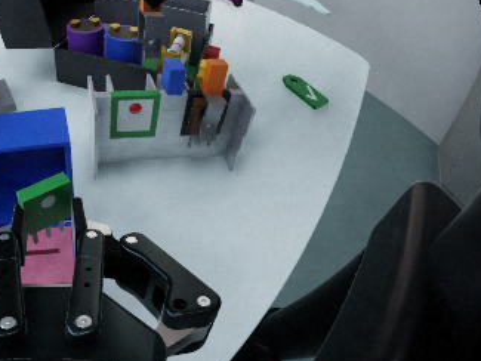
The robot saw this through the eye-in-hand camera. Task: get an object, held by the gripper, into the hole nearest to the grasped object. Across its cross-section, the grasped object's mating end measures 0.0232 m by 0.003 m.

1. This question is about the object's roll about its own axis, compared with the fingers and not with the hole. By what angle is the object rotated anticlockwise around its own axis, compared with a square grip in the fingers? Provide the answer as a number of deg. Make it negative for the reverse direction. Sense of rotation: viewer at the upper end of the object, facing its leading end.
+27.0
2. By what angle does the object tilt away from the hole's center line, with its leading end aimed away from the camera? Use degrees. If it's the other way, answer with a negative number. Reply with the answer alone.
-0.8
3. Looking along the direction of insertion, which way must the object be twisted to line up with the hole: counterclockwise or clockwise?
clockwise
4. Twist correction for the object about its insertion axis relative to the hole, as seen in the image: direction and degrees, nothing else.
clockwise 25.2°
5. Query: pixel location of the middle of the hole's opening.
[42, 252]
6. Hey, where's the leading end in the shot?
[49, 237]
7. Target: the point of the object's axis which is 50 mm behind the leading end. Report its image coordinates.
[44, 190]
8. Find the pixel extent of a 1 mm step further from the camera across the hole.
1.2
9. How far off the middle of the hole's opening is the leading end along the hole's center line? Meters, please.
0.0165 m
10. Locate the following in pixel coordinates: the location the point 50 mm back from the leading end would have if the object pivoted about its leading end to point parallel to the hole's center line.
[41, 192]
